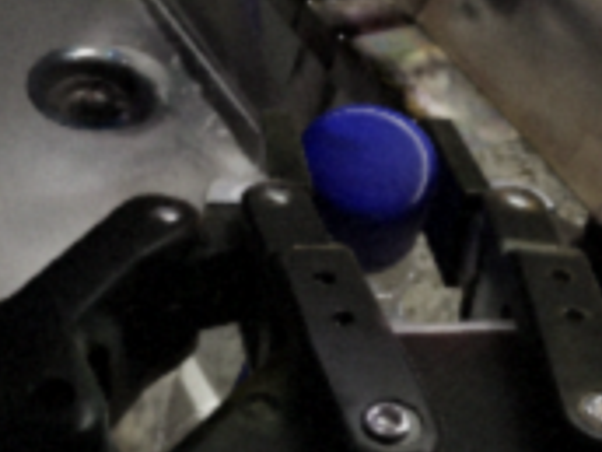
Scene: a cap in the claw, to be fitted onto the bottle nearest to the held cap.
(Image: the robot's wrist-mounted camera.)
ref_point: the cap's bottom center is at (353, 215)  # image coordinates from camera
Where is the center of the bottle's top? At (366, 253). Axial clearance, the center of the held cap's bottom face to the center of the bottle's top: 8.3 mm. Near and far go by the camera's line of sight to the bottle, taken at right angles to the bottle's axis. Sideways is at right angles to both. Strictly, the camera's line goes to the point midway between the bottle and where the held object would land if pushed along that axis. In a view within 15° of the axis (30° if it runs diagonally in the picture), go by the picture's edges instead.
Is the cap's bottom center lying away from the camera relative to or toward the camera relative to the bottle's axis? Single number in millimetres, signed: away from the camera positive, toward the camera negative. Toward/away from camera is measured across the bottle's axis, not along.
1

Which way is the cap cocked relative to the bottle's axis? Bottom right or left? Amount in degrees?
Right, 6 deg

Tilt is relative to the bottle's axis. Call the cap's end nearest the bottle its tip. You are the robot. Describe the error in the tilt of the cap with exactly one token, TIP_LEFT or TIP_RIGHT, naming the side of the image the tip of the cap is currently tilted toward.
TIP_RIGHT

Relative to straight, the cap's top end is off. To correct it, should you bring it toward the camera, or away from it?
away
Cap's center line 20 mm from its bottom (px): (367, 164)
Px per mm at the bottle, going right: 4.3
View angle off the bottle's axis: 42 deg
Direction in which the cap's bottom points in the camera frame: [0.00, 0.59, 0.81]
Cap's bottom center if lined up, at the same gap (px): (378, 231)
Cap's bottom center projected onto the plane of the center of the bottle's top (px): (342, 237)
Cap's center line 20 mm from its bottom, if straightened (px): (383, 155)
